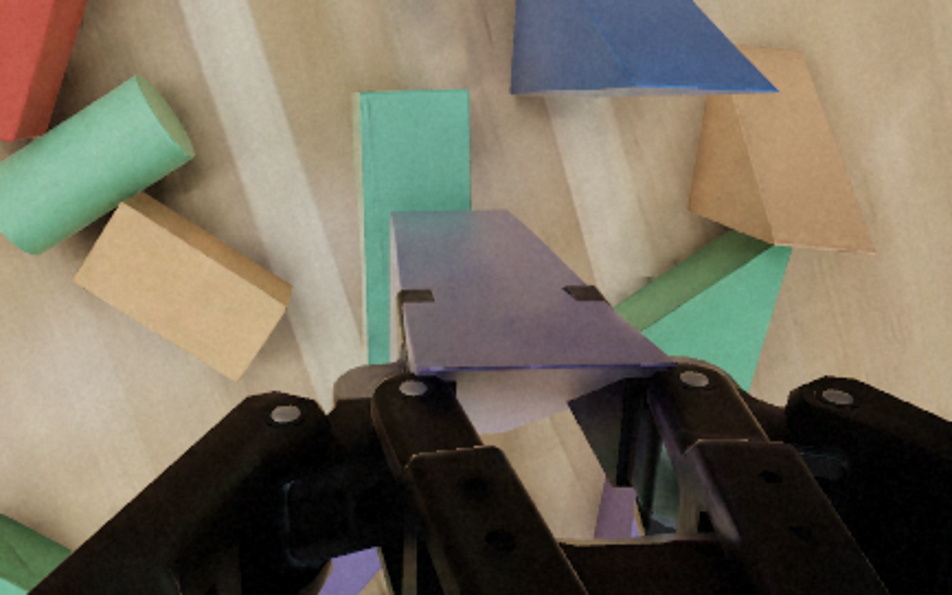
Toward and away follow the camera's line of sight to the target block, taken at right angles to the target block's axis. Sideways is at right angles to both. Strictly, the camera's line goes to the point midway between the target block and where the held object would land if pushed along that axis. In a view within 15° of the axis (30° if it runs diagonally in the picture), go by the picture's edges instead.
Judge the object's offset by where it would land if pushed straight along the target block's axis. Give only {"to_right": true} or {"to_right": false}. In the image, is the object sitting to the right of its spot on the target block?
{"to_right": true}
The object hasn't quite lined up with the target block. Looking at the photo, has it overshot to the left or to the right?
It has overshot to the right.
